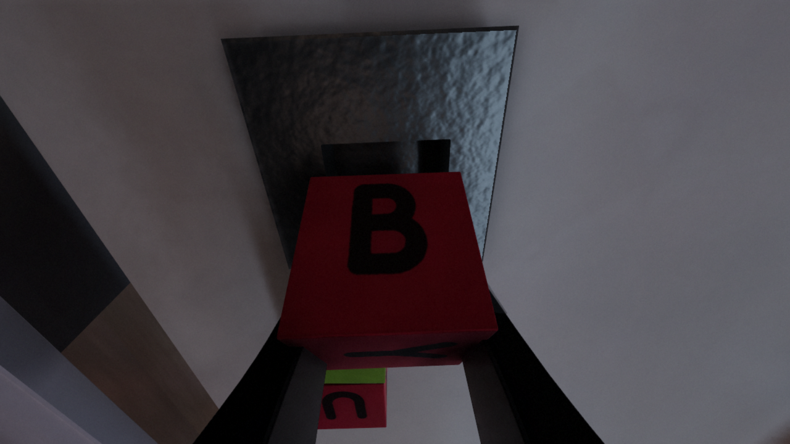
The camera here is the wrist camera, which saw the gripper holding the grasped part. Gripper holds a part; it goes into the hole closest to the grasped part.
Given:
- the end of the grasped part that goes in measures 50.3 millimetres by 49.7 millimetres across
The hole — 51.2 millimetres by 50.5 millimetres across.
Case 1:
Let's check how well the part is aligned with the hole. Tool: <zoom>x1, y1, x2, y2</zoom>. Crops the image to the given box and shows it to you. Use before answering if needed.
<zoom>150, 20, 510, 380</zoom>
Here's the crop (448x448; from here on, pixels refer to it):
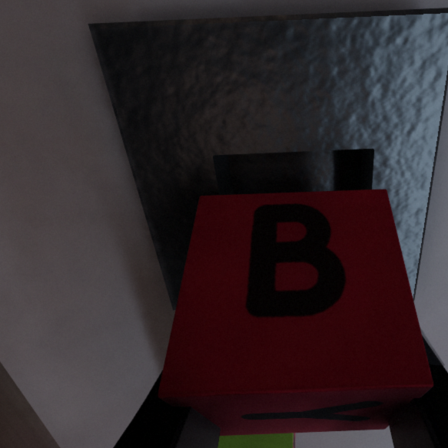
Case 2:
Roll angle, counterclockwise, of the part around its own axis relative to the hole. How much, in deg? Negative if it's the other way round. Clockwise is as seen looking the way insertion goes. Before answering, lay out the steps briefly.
Across its leading end, its midline runs from (220, 249) to (373, 243)
Matched to the hole, that would run from (220, 249) to (373, 243)
So it's rolled about 0°
Answer: 0
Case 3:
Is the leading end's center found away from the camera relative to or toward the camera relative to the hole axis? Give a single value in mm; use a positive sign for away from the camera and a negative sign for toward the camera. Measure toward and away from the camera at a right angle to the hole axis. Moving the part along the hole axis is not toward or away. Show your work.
Leading end at (296, 246), hole at (297, 224)
Gap along the axis ≈ 11.5 mm
Pushed straight in, it lands at (296, 230)
Its miss has a component of 6.5 px away from the camera
Scale that way ≈ 2.54 px/mm
Offset = 6.5 / 2.54 = 2.6 mm
Answer: +2.6
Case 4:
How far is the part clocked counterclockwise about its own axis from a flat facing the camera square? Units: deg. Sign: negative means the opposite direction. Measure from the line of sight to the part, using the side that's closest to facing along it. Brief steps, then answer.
Across its leading end, its midline runs from (220, 249) to (373, 243)
Square to the camera, that would run from (219, 248) to (373, 244)
So it's rolled about 1° counterclockwise
Answer: +1
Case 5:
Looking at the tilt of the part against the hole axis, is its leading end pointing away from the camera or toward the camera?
Toward
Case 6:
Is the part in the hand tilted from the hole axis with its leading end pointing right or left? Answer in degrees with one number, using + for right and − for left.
-1
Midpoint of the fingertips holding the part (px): (298, 300)
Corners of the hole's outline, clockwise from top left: (212, 155), (374, 148), (366, 280), (234, 285)
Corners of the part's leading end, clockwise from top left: (199, 194), (386, 187), (364, 282), (234, 287)
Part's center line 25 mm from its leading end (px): (298, 317)
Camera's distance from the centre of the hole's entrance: 12.0 cm
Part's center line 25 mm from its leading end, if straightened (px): (296, 292)
